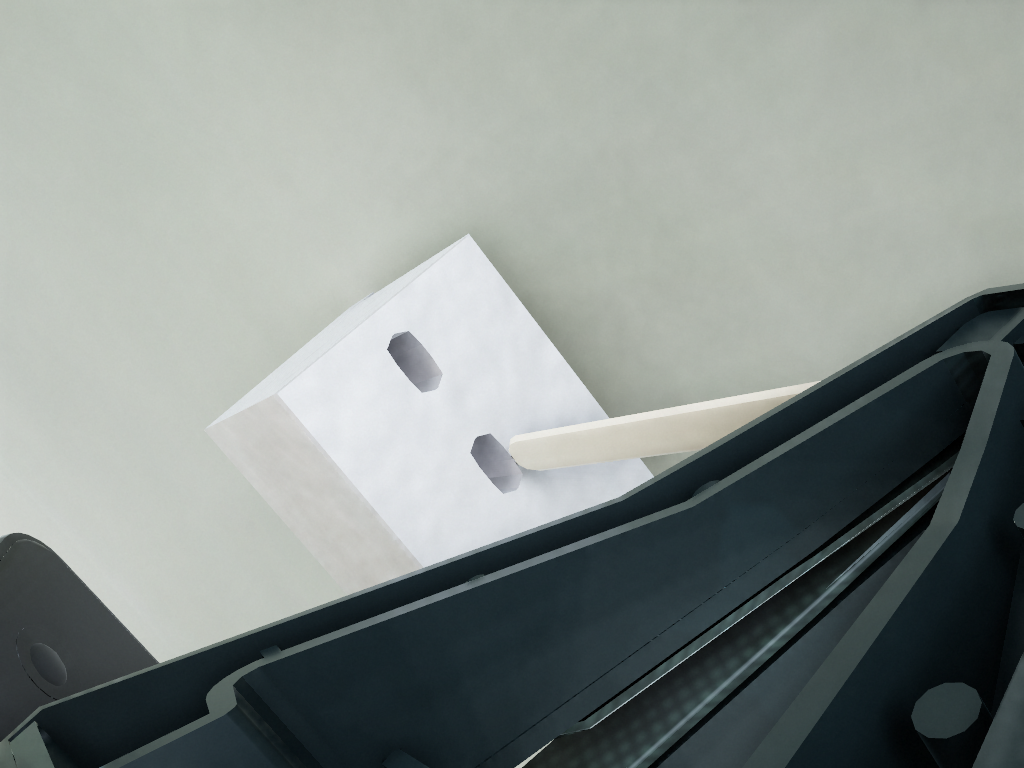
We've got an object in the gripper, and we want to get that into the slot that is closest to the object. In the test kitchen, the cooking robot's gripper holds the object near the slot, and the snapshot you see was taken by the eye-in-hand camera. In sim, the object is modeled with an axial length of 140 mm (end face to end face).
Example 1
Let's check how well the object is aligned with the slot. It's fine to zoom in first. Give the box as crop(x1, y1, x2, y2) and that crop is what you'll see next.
crop(410, 330, 650, 570)
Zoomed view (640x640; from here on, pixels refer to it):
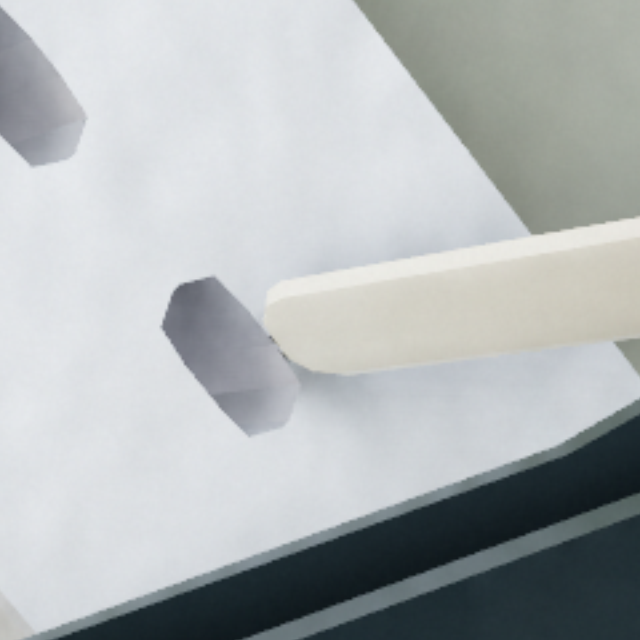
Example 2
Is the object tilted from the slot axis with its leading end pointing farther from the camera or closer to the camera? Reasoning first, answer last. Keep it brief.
If it were straight, the object would be seen about 28° from end-on
It's seen about 39° from end-on
Its tail end leans 39 - 28 = 11° farther from the camera, so its leading end points closer to the camera
Final answer: closer
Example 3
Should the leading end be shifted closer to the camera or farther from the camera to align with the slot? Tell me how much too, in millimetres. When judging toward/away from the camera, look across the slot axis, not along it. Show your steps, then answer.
Leading end at (277, 334), slot at (231, 355)
Gap along the axis ≈ 1.7 mm
Pushed straight in, it lands at (262, 336)
Its miss has a component of 32.9 px farther from the camera
Scale that way ≈ 17.8 px/mm
Offset = 32.9 / 17.8 = 1.8 mm
Final answer: closer, 1.8 mm
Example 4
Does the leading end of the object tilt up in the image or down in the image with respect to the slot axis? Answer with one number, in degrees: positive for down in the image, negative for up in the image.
0
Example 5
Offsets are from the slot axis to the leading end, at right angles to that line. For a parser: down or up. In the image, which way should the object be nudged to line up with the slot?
down
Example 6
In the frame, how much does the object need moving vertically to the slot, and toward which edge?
0.7 mm, toward the bottom edge
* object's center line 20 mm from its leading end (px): (558, 289)
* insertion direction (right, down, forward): [-0.45, 0.13, 0.88]
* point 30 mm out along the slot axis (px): (562, 309)
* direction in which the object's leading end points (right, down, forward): [-0.61, 0.15, 0.77]
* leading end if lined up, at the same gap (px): (247, 353)
